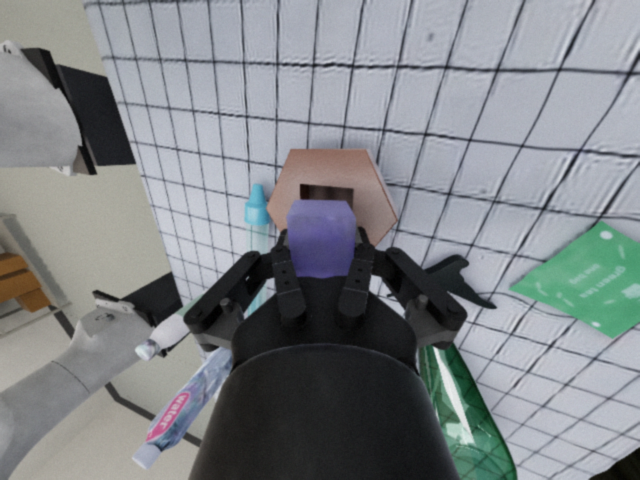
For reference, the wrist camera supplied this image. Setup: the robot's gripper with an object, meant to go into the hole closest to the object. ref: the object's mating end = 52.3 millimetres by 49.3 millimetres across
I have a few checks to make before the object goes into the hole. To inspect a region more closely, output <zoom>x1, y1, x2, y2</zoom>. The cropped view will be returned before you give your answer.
<zoom>240, 130, 380, 270</zoom>
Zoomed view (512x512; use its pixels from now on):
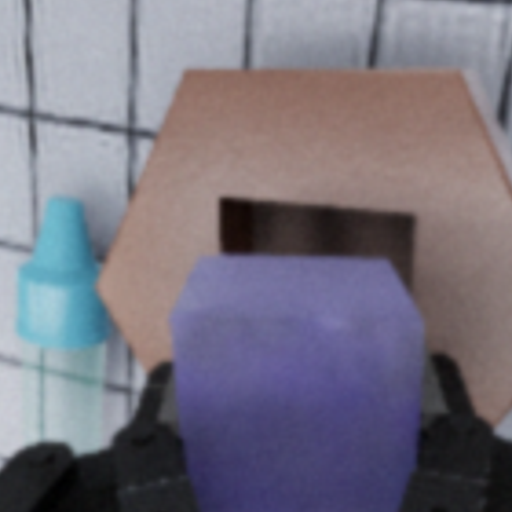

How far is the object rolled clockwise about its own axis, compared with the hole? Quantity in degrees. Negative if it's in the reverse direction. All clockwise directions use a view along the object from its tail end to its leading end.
-0.6

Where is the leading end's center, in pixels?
x=295, y=349

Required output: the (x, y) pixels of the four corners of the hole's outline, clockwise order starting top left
x=216, y=197, x=417, y=207, x=403, y=414, x=225, y=391

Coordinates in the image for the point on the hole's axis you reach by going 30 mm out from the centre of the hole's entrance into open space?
x=276, y=341

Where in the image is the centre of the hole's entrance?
x=311, y=307

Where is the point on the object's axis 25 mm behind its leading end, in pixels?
x=293, y=384

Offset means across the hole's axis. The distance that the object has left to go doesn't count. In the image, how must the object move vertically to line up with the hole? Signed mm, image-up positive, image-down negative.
+7.9 mm

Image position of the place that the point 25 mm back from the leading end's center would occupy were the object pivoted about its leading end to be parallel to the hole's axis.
x=263, y=383

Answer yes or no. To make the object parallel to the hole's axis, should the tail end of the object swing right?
no

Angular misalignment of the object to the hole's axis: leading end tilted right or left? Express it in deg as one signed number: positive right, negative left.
-16.9

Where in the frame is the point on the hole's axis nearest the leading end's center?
x=298, y=321

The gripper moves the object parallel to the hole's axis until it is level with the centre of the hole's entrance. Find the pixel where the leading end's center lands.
x=308, y=334

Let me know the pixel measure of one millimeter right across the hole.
3.5
